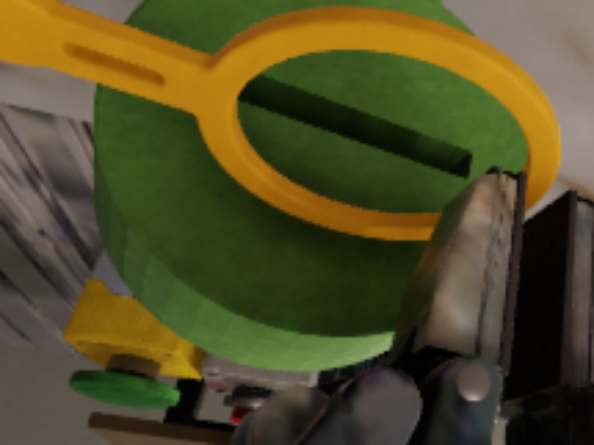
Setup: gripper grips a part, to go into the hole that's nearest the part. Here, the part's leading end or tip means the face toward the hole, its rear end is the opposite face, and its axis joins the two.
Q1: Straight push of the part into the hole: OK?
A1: Not yet. Tilt the part's rear end 5° toward the bottom of the picture, pivoting on its leading end. Move the part 26.2 mm toward the top of the picture. Then slide it straight in.
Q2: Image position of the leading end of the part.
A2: [334, 222]
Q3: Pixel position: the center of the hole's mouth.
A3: [346, 121]
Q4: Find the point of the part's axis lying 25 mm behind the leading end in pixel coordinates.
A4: [374, 163]
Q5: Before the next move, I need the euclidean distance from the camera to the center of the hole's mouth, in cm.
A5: 16.4 cm
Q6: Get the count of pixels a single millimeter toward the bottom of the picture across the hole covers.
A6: 3.8
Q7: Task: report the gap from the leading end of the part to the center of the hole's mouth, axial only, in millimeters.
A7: 3.0 mm
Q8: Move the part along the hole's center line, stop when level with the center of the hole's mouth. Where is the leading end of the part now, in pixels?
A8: [330, 227]
